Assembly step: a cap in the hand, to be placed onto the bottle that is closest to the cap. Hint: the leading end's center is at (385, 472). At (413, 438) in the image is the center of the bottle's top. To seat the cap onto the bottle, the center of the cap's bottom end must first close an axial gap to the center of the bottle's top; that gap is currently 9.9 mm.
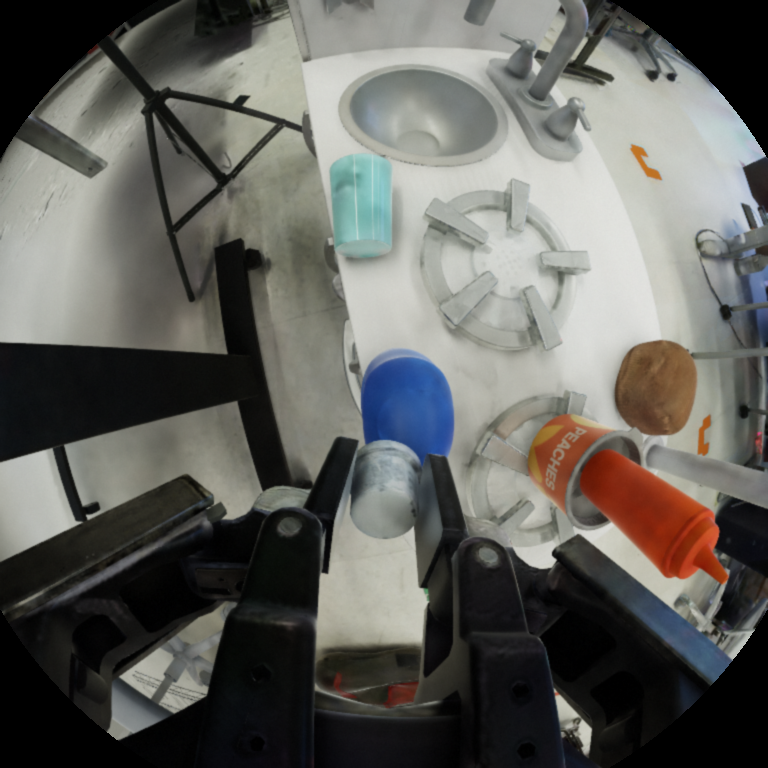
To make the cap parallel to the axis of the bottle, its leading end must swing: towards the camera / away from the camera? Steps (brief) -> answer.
If it were straight, the cap would be seen about 19° from end-on
It's seen about 30° from end-on
Its tail end leans 30 - 19 = 11° away from the camera, so its leading end points towards the camera
Answer: Away
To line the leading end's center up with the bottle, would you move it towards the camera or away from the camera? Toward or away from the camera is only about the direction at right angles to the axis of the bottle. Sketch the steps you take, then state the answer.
Leading end at (385, 472), bottle at (413, 438)
Gap along the axis ≈ 9.9 mm
Pushed straight on, it lands at (385, 464)
Its miss has a component of 18.9 px away from the camera
Scale that way ≈ 2.55 px/mm
Offset = 18.9 / 2.55 = 7.4 mm
Answer: Towards
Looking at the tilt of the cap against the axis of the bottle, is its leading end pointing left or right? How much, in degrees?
4° right
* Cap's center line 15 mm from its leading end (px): (384, 496)
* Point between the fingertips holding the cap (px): (387, 471)
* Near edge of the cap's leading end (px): (376, 440)
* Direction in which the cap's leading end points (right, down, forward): [0.02, -0.23, 0.97]
